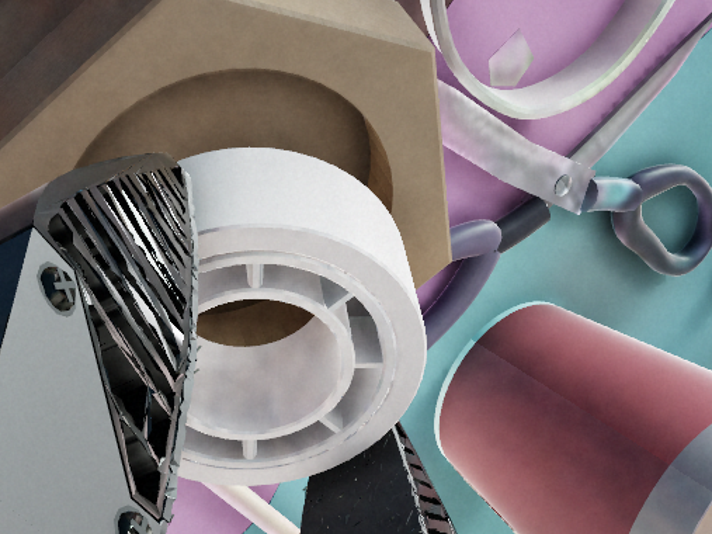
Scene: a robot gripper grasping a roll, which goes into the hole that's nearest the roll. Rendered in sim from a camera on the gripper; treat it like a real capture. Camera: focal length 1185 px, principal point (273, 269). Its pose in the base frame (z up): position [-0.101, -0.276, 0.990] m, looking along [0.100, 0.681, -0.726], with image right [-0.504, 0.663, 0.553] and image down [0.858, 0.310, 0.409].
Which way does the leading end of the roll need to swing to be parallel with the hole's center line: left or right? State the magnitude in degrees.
left, 10.3 deg
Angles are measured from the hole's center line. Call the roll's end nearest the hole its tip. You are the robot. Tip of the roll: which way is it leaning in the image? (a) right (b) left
a
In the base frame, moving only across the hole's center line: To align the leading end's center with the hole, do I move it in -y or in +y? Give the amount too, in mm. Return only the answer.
-y, 2 mm
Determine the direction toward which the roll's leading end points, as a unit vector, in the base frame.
[-0.41, 0.30, -0.86]
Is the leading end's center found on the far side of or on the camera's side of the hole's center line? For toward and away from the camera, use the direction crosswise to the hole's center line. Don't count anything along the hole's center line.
far side
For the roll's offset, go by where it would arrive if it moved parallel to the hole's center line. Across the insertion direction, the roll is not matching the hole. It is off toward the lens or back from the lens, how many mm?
Back from the lens, 3 mm.
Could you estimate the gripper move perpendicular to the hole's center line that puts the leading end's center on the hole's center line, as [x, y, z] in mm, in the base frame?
[-2.6, -2.2, 0.4]
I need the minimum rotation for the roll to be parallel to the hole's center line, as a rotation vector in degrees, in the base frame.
[-7, -8, 1]
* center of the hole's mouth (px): (229, 224)
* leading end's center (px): (246, 283)
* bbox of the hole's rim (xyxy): [56, 68, 392, 357]
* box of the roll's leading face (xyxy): [84, 145, 405, 400]
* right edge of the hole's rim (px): (389, 161)
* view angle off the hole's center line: 36.2 deg
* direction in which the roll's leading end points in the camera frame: [-0.07, -0.61, 0.79]
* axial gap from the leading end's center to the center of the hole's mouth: 12 mm
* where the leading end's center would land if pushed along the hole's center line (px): (229, 241)
